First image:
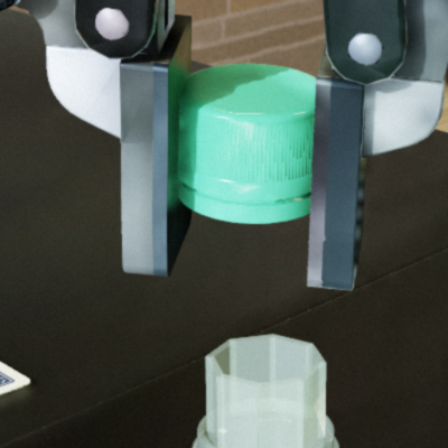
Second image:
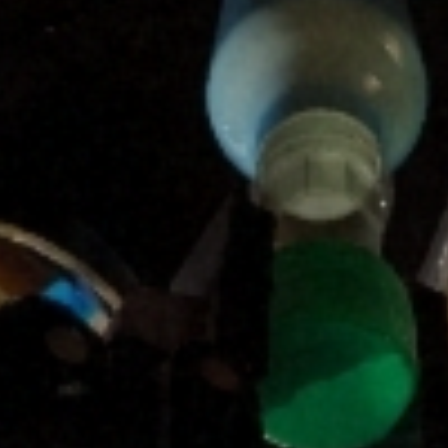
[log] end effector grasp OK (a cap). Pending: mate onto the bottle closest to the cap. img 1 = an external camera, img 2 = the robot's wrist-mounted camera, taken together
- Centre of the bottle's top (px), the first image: [265, 359]
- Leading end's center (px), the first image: [251, 192]
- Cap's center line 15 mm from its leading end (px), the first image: [253, 107]
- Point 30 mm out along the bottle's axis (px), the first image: [265, 196]
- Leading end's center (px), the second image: [322, 310]
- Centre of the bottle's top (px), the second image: [323, 241]
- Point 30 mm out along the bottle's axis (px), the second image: [328, 336]
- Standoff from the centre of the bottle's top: 29.4 mm
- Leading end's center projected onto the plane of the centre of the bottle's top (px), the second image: [318, 220]
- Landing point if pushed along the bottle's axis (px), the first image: [252, 350]
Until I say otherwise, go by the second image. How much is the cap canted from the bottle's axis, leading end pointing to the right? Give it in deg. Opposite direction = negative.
0
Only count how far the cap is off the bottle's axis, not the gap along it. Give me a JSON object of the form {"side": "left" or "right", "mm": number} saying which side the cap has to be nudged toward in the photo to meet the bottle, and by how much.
{"side": "right", "mm": 0.7}
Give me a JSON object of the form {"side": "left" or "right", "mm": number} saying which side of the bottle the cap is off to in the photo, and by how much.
{"side": "left", "mm": 0.7}
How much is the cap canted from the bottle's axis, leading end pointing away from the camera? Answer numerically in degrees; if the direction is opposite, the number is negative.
-5
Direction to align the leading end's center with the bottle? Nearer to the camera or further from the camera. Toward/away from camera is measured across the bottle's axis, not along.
Further
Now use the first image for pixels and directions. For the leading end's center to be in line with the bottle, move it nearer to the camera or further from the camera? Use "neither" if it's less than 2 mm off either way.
Nearer
